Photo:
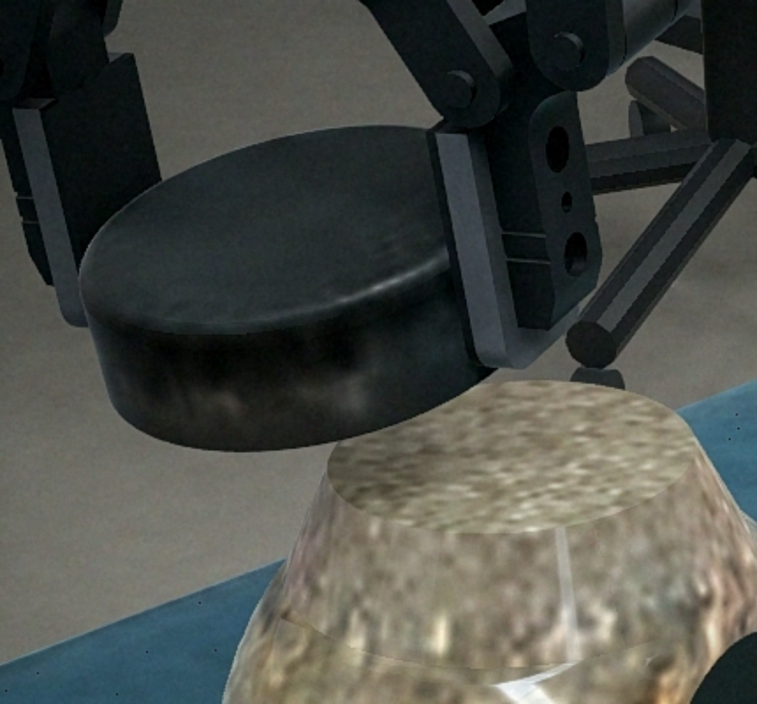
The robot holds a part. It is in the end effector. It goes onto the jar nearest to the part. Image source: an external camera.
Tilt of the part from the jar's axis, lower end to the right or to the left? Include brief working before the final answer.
Lower end at x=324, y=336
10 mm back along its center line: x=309, y=277
If it were straight, that would be at x=318, y=273
The difference has a component of 8.8 px to the left
At about 6.84 px/mm, that's 8.8 / 6.84 = 1.3 mm
Its top leans asin(1.3 / 10) = 7° that way, so its lower end points to the right
Final answer: right
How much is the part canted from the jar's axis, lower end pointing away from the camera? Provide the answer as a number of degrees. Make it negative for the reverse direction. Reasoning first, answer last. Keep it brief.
Lower end at x=324, y=336
10 mm back along its center line: x=309, y=277
If it were straight, that would be at x=318, y=273
The difference has a component of 2.3 px nearer to the camera
At about 2.46 px/mm, that's 2.3 / 2.46 = 0.9 mm
Its top leans asin(0.9 / 10) = 5° that way, so its lower end points further from the camera
Final answer: 5
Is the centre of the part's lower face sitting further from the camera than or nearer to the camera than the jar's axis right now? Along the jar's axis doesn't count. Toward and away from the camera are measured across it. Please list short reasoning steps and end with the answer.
Lower end at x=324, y=336, jar at x=510, y=453
Gap along the axis ≈ 15.9 mm
Pushed straight on, it lands at x=333, y=435
Its miss has a component of 33.8 px further from the camera
Scale that way ≈ 2.73 px/mm
Offset = 33.8 / 2.73 = 12.4 mm
Final answer: further
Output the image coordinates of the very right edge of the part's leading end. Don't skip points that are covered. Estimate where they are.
x=541, y=292
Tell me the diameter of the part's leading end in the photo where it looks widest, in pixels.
444 px
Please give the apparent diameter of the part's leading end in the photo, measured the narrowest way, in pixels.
200 px
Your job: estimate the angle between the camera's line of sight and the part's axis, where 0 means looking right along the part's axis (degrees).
63°
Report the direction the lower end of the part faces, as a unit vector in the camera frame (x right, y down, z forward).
[0.18, 0.86, 0.47]
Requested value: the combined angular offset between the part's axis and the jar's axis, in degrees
9°
